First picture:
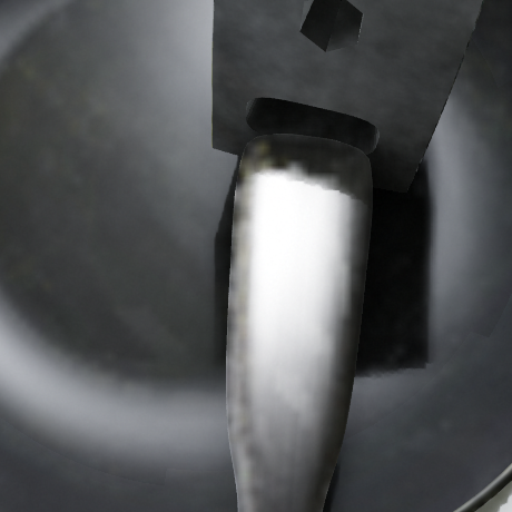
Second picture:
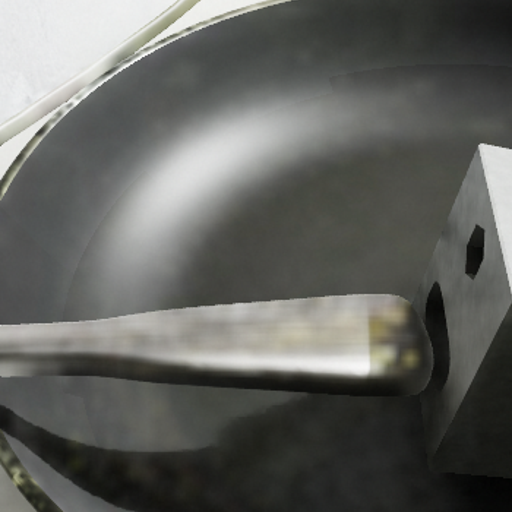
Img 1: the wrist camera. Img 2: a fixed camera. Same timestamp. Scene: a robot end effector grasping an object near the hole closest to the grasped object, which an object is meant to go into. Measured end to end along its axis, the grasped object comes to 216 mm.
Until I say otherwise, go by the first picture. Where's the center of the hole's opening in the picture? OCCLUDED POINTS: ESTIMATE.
(310, 128)
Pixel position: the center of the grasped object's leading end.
(308, 140)
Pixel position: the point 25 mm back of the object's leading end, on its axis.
(298, 262)
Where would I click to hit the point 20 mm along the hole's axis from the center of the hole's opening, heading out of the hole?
(286, 214)
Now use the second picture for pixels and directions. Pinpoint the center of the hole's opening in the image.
(436, 335)
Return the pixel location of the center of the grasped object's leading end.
(429, 343)
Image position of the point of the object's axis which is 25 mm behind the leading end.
(301, 346)
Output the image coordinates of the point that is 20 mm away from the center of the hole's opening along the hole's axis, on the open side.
(335, 321)
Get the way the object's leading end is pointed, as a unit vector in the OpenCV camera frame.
[0.93, 0.02, 0.36]
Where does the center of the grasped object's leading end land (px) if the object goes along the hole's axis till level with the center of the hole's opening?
(433, 344)
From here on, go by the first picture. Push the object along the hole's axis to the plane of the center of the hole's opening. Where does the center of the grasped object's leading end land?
(309, 137)
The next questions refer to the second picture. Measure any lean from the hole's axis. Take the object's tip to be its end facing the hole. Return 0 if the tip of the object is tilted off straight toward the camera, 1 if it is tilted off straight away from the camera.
1
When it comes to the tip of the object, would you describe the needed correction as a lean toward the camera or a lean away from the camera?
Toward
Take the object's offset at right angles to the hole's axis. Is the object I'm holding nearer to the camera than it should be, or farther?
It's farther than it should be.
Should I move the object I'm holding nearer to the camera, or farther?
I should move it nearer.
